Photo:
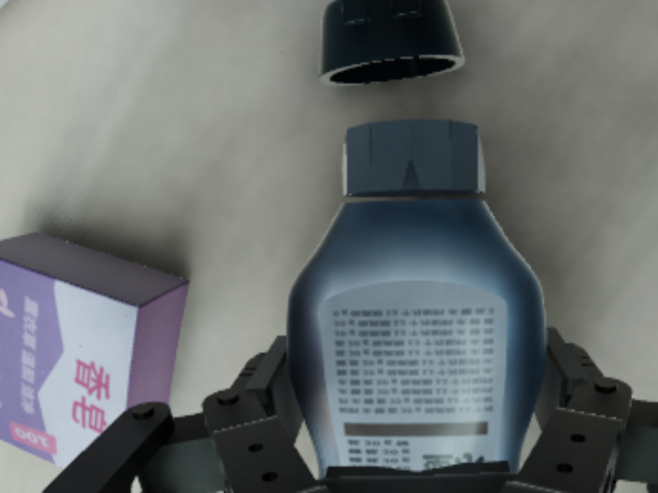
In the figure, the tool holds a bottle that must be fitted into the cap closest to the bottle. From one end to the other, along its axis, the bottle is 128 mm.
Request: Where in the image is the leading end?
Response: [412, 130]

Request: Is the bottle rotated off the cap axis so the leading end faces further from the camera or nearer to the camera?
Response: Further

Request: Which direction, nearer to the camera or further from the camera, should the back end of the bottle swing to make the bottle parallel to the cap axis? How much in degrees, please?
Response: 7° further

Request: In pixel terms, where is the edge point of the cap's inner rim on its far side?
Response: [394, 80]

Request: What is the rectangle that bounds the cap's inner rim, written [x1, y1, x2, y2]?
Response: [329, 57, 456, 83]

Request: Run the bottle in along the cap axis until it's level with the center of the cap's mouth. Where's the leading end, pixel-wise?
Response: [403, 60]

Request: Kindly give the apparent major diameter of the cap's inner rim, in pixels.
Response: 127

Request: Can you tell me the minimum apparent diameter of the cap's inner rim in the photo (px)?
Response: 20

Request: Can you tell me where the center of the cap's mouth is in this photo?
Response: [392, 71]

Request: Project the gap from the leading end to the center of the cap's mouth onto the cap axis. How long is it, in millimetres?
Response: 18.3 mm

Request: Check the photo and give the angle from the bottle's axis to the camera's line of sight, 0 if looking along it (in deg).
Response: 80

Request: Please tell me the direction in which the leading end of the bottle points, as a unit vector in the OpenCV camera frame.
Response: [-0.02, -0.97, -0.23]

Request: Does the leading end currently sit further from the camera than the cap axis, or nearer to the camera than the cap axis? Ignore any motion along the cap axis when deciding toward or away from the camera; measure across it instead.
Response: Nearer

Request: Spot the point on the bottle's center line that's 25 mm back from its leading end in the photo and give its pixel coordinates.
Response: [414, 229]
